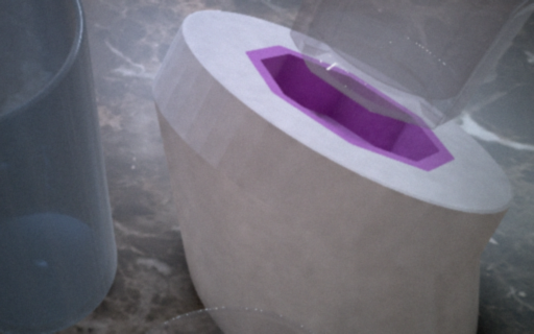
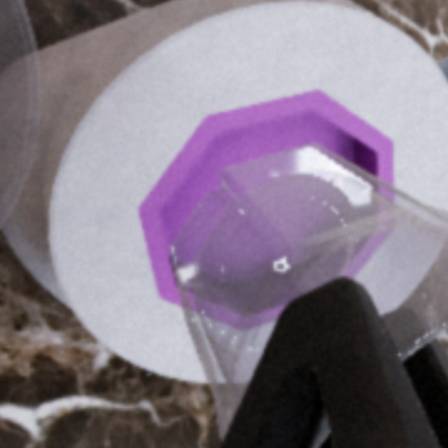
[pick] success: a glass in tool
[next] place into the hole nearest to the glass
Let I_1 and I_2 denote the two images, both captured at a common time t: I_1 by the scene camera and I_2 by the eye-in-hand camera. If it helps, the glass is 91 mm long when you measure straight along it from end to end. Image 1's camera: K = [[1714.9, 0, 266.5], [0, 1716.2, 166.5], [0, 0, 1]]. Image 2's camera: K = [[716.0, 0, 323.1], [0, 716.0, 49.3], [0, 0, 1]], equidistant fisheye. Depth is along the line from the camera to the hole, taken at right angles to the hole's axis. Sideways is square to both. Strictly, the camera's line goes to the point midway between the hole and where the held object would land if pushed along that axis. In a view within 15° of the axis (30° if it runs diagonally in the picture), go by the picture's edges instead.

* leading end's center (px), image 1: (373, 76)
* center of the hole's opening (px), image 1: (350, 105)
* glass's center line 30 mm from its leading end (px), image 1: (412, 5)
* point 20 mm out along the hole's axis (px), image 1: (377, 57)
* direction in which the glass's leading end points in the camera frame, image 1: [-0.43, 0.81, 0.40]
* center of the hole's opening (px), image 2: (277, 220)
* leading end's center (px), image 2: (281, 251)
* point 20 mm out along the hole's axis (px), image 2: (302, 258)
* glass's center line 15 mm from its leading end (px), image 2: (304, 277)
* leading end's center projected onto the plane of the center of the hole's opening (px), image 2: (266, 228)
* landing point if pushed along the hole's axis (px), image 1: (356, 106)
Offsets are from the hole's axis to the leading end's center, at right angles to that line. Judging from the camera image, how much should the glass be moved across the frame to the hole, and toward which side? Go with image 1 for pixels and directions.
2.0 mm toward the left
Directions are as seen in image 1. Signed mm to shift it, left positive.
2.0 mm
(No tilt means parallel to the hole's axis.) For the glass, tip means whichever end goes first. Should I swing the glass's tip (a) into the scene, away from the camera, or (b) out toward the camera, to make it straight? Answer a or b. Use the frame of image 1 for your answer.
b
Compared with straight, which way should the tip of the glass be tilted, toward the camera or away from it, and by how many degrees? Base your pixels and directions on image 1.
Toward the camera, 5°
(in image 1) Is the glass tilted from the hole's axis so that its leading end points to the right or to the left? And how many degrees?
right, 1 degree
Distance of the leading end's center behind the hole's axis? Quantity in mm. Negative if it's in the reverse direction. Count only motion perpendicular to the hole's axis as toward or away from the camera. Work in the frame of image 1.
3.3
